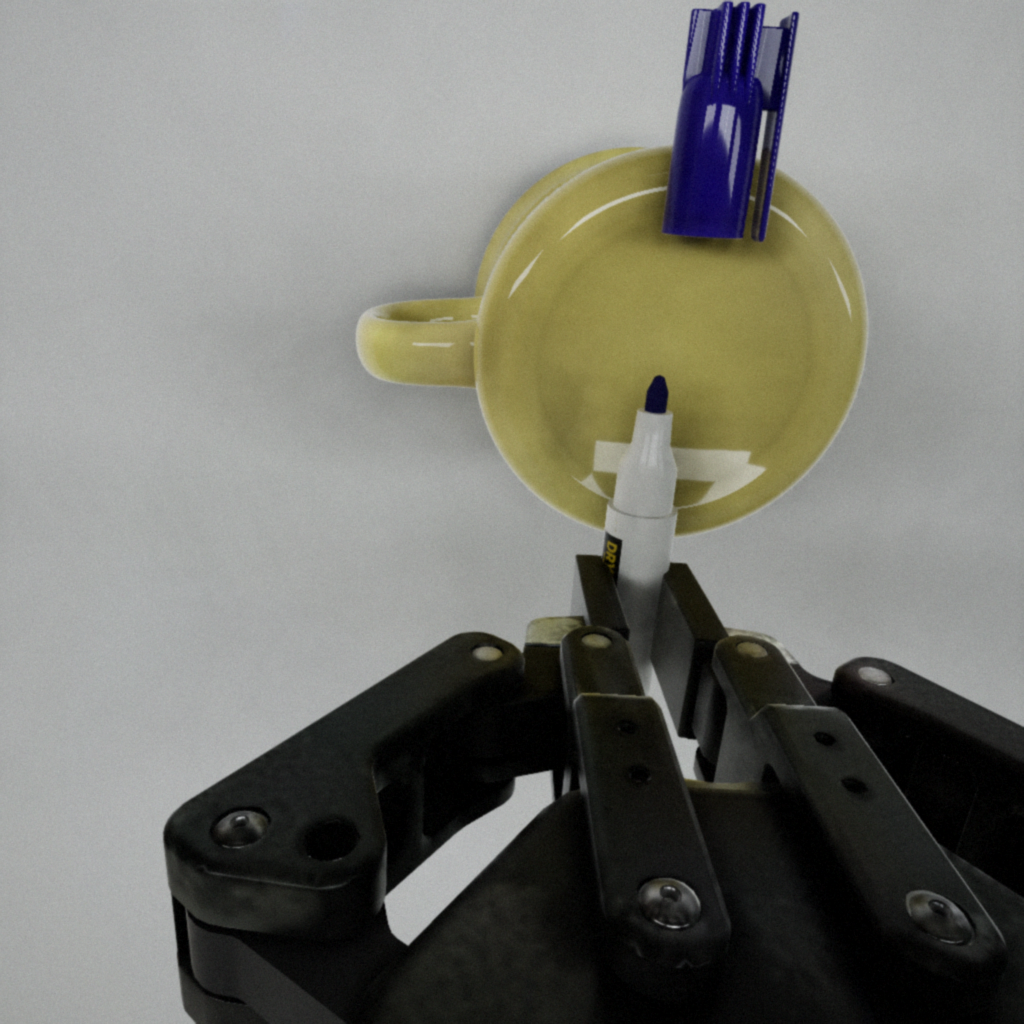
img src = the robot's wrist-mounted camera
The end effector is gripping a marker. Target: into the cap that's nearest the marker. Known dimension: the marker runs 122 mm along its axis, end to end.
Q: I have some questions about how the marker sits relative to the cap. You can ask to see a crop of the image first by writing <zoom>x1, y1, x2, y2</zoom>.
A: <zoom>480, 120, 860, 500</zoom>
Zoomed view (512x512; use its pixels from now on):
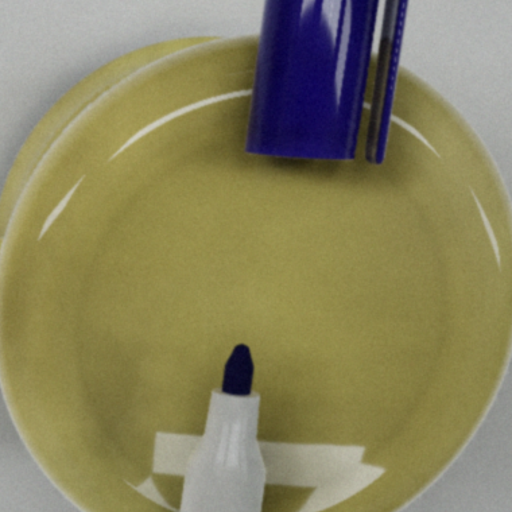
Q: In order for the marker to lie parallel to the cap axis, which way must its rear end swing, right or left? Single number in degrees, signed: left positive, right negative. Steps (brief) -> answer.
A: Leading end at [242, 343]
20 mm back along its center line: [225, 470]
If it were straight, that would be at [225, 468]
The difference has a component of 0.3 px right
At about 6.42 px/mm, that's 0.3 / 6.42 = 0.0 mm
Its rear end leans asin(0.0 / 20) = 0° that way
Final answer: 0
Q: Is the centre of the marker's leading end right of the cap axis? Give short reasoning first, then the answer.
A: Leading end at [242, 343], cap at [298, 156]
Gap along the axis ≈ 26.5 mm
Pushed straight in, it lands at [267, 156]
Its miss has a component of 30.3 px left
Scale that way ≈ 7.12 px/mm
Offset = 30.3 / 7.12 = 4.3 mm
Final answer: No
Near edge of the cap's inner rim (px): [298, 158]
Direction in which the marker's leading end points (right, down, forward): [0.07, -0.94, -0.34]
